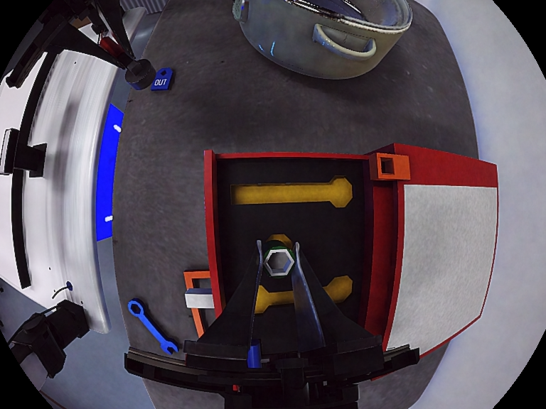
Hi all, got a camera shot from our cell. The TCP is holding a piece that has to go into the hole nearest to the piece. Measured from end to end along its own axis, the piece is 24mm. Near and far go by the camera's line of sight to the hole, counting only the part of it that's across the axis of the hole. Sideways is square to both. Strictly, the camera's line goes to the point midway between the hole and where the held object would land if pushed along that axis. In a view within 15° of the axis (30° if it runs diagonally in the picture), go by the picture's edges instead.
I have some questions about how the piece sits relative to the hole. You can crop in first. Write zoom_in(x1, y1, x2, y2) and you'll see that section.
zoom_in(230, 200, 330, 300)
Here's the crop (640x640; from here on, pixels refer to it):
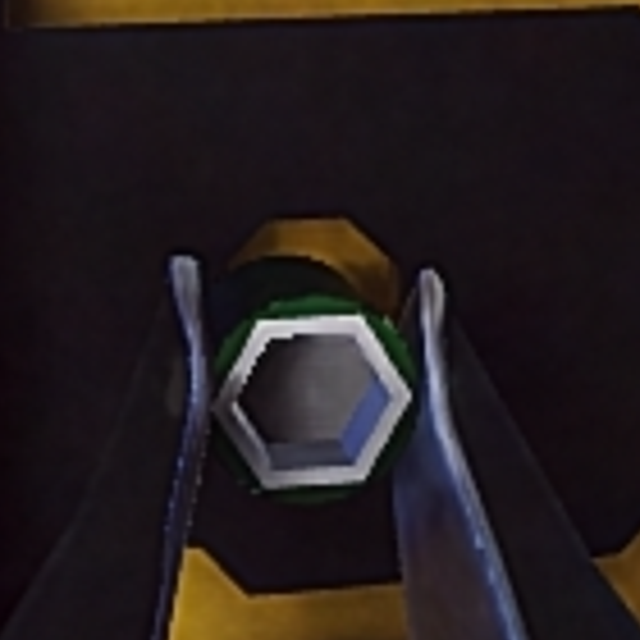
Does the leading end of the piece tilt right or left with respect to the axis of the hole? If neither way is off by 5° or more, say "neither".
neither
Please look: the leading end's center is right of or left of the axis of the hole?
Left
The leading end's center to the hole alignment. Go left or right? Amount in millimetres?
Right, 4.9 mm
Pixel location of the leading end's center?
(282, 346)
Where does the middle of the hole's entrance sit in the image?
(307, 311)
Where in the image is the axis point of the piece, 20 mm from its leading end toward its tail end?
(306, 392)
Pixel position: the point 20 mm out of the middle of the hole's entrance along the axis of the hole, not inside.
(332, 350)
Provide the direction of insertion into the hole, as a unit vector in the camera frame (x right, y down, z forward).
[-0.12, -0.01, 0.99]
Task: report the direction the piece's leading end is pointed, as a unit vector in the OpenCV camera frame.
[-0.12, 0.00, 0.99]
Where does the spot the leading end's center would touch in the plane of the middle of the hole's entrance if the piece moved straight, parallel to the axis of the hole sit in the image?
(265, 314)
